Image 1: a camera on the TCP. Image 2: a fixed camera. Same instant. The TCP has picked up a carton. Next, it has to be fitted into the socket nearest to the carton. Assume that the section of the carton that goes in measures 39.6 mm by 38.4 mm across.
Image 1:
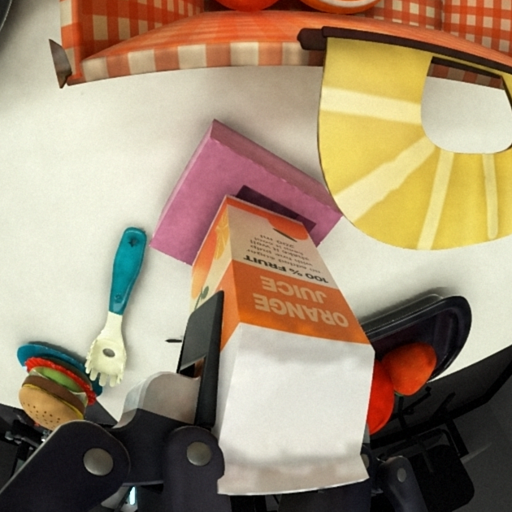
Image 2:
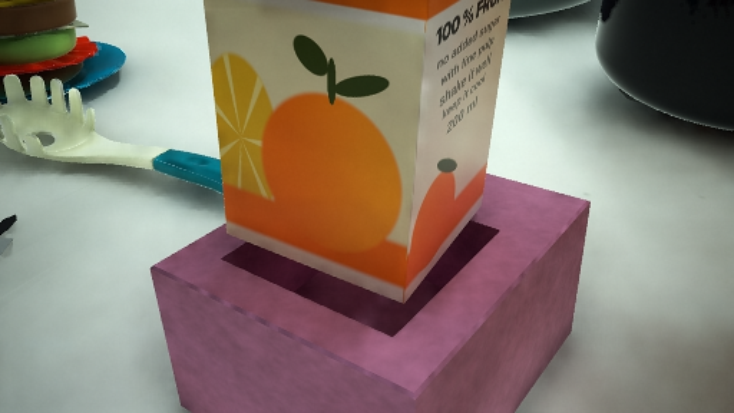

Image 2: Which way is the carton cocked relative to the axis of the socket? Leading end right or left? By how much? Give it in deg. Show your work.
Leading end at (360, 218)
30 mm back along its center line: (365, 80)
If it were straight, that would be at (354, 77)
The difference has a component of 10.4 px right
At about 5.49 px/mm, that's 10.4 / 5.49 = 1.9 mm
Its tail end leans asin(1.9 / 30) = 4° that way, so its leading end points left
Answer: Left, 4°

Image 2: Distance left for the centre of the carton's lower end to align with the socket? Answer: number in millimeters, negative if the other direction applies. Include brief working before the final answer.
Leading end at (360, 218), socket at (364, 243)
Gap along the axis ≈ 3.0 mm
Pushed straight in, it lands at (361, 230)
Its miss has a component of 2.5 px left
Scale that way ≈ 4.91 px/mm
Offset = 2.5 / 4.91 = 0.5 mm
Answer: -0.5

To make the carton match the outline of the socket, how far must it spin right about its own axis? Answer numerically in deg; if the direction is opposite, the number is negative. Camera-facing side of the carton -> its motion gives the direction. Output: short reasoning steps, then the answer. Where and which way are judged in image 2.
Across its leading end, its midline runs from (282, 191) to (448, 248)
Matched to the socket, that would run from (288, 187) to (443, 254)
So it's rolled about 7° right
Answer: -7

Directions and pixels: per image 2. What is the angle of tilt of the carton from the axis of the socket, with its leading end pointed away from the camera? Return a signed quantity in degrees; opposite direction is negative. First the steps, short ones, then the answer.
Leading end at (360, 218)
30 mm back along its center line: (365, 80)
If it were straight, that would be at (354, 77)
The difference has a component of 3.0 px towards the camera
At about 1.79 px/mm, that's 3.0 / 1.79 = 1.7 mm
Its tail end leans asin(1.7 / 30) = 3° that way, so its leading end points away from the camera
Answer: 3

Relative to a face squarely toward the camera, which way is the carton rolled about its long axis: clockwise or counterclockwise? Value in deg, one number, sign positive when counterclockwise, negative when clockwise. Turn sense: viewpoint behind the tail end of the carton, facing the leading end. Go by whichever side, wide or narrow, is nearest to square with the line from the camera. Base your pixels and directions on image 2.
-29

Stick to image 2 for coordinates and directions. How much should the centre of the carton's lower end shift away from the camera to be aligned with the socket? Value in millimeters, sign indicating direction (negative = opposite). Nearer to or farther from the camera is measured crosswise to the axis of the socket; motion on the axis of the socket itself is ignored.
-5.0

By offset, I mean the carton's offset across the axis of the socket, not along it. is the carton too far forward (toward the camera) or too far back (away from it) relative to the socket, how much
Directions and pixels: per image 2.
too far back, 5.0 mm

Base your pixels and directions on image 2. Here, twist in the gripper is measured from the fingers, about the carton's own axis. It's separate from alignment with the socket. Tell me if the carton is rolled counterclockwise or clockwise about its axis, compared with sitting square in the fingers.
Counterclockwise
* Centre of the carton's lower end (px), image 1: (246, 244)
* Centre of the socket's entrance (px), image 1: (256, 238)
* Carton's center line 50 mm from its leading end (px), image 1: (263, 322)
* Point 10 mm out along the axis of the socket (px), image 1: (258, 251)
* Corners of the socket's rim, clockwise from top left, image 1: (243, 183), (316, 223), (267, 283), (197, 252)
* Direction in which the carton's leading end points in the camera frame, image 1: [-0.17, -0.38, 0.91]
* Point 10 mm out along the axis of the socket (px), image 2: (362, 200)
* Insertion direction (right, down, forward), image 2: [0.03, 0.87, 0.49]
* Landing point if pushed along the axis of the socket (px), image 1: (246, 240)
